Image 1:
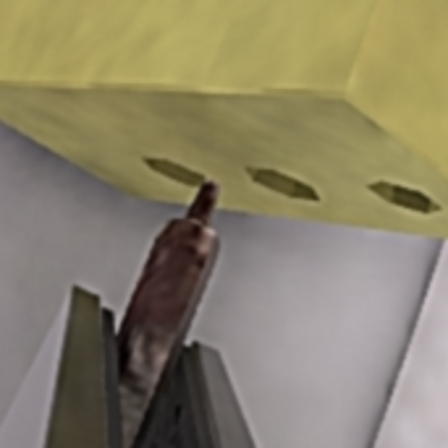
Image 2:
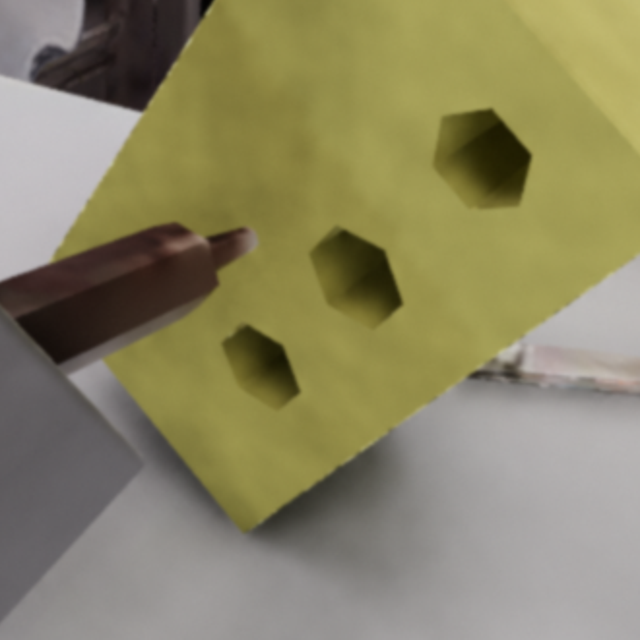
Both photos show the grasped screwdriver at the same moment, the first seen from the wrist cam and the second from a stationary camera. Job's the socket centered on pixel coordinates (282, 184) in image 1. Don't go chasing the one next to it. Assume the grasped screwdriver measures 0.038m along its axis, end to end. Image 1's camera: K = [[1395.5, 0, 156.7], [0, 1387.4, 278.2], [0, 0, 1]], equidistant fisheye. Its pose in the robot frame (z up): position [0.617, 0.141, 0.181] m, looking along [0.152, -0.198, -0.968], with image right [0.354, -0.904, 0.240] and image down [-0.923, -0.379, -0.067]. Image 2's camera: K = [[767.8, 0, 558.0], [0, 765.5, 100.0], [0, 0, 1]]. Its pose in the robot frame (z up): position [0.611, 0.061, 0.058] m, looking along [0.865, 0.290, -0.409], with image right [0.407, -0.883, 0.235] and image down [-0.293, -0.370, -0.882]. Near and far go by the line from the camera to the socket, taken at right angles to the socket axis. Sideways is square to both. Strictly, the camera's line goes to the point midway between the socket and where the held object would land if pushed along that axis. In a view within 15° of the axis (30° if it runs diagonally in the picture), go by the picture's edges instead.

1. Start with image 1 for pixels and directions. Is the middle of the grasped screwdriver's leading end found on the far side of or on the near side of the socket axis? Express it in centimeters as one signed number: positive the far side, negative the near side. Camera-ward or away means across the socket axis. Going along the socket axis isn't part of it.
-0.5

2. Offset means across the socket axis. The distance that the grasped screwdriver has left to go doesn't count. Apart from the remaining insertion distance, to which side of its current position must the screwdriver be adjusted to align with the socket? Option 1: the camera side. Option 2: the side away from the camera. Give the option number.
2

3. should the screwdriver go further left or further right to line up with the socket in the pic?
further right

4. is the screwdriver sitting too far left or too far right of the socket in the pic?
too far left

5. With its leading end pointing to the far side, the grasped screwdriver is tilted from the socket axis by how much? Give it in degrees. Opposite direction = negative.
7

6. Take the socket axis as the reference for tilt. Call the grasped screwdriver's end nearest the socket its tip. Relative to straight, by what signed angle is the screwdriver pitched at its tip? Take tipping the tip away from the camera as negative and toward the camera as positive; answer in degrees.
-7°

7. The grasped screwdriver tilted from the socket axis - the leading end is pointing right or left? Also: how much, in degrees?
1° right
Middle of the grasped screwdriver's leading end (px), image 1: [212, 183]
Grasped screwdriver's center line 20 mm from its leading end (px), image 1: [156, 322]
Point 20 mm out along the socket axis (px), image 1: [230, 323]
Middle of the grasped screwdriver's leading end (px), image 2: [249, 238]
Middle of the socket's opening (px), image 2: [355, 278]
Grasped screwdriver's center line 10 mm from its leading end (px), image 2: [156, 277]
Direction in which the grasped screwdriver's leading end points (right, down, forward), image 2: [0.42, -0.17, 0.89]
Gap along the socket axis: 0.4 cm
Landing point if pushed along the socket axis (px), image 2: [282, 218]
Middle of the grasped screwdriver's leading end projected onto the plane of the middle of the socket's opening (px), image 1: [224, 153]

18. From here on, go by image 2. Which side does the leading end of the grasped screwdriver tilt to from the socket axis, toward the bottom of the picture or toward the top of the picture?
Down

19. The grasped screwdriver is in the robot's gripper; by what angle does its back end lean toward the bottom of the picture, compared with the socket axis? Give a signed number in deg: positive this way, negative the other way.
-6
